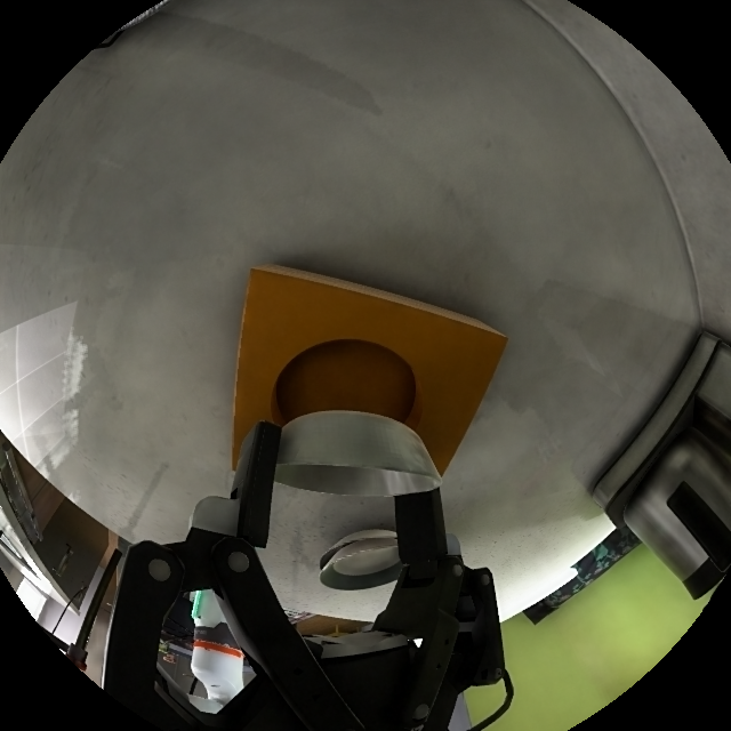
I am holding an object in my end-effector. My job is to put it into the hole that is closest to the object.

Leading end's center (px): [351, 430]
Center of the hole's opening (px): [347, 412]
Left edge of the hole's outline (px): [272, 417]
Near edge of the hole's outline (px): [341, 338]
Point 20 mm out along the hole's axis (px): [350, 440]
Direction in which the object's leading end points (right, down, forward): [0.05, -0.84, 0.55]
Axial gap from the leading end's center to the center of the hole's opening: 13.3 mm
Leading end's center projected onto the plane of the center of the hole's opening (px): [350, 412]
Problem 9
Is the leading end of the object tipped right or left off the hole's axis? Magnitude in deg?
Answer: 9.2° right
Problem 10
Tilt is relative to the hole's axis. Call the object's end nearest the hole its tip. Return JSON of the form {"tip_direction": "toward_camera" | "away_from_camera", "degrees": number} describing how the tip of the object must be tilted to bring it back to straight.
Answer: {"tip_direction": "away_from_camera", "degrees": 33.8}
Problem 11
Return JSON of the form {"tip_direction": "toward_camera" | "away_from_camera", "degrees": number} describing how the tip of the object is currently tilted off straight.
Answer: {"tip_direction": "toward_camera", "degrees": 33.8}
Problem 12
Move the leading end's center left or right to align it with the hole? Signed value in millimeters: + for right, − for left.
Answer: -0.9
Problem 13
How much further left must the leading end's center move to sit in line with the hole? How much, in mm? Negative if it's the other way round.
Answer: 0.9
